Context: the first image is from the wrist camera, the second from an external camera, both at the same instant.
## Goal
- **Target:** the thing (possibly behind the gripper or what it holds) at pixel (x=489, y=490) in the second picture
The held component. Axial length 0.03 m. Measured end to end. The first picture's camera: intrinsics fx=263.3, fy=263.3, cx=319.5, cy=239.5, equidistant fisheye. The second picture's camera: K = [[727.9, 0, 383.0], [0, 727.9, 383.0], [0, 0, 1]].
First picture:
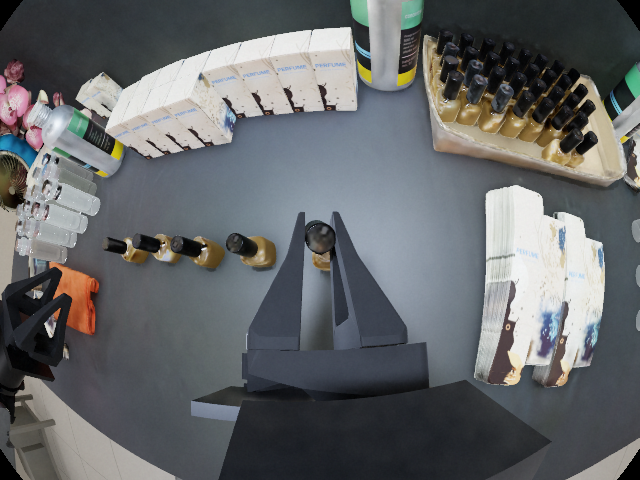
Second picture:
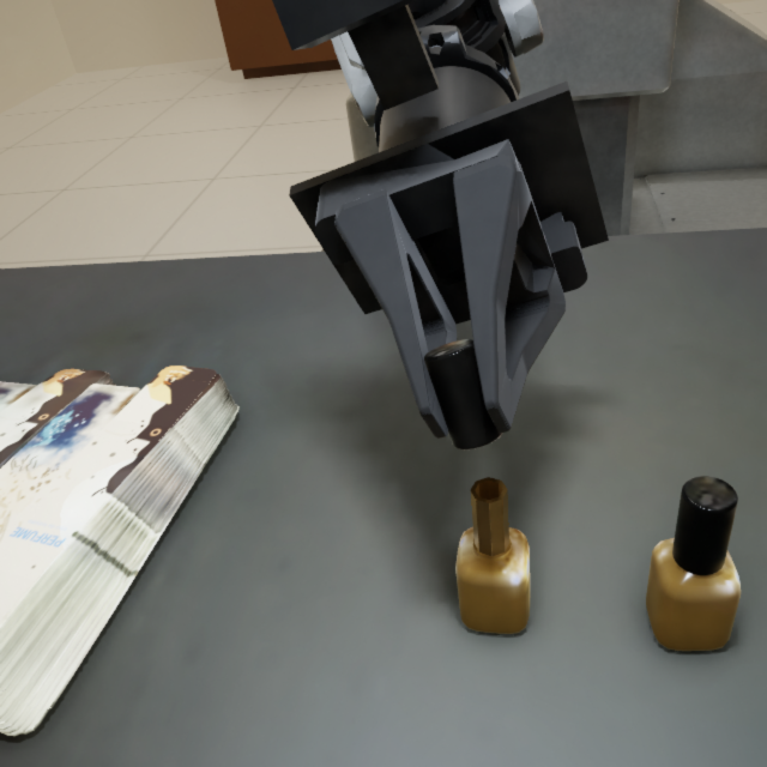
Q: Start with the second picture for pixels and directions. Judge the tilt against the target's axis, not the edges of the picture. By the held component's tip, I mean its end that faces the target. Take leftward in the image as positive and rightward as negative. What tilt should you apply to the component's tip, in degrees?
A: 13.9°

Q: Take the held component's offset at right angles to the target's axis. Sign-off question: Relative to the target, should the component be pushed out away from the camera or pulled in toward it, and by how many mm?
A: Out away from the camera, 3.9 mm

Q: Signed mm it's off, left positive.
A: 2.2 mm

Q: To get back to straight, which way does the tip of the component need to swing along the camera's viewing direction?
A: Away from the camera

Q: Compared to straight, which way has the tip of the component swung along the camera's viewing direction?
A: Toward the camera
